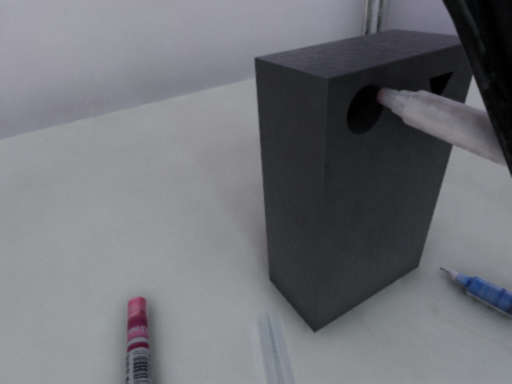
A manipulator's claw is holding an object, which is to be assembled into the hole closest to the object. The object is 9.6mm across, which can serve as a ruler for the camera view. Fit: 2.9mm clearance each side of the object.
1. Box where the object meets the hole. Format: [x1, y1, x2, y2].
[320, 0, 510, 190]
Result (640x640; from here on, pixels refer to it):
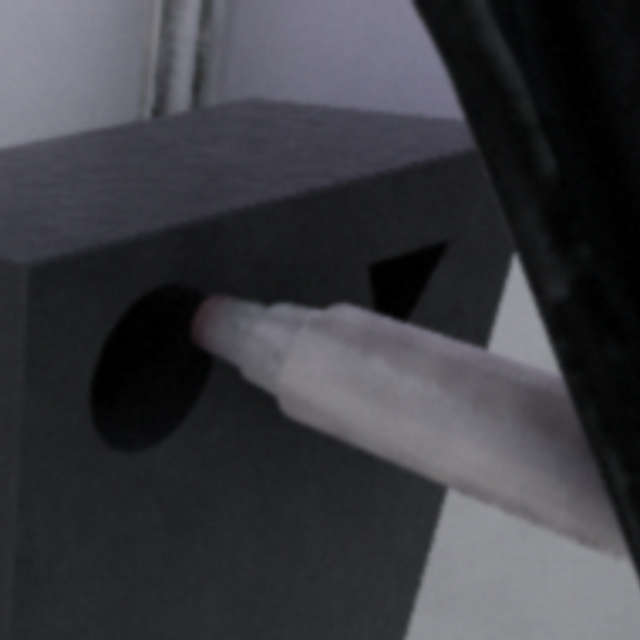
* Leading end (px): (201, 317)
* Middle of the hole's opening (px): (154, 371)
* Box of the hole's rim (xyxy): [90, 283, 215, 452]
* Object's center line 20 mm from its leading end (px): (398, 393)
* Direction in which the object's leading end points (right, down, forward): [-0.49, -0.50, 0.71]
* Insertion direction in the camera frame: [-0.51, -0.45, 0.73]
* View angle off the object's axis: 52.2°
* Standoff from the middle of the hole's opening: 1.0 mm
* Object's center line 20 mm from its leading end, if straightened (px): (407, 377)
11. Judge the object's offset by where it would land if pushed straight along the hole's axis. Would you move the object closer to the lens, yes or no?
Yes
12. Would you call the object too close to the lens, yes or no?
No
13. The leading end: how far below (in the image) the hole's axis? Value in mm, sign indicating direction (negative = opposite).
-5.6
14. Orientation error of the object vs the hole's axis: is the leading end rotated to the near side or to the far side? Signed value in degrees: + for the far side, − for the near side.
0.3
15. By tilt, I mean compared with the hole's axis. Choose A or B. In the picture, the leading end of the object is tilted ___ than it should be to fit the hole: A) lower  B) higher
B
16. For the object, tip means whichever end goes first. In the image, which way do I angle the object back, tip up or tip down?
Tip down
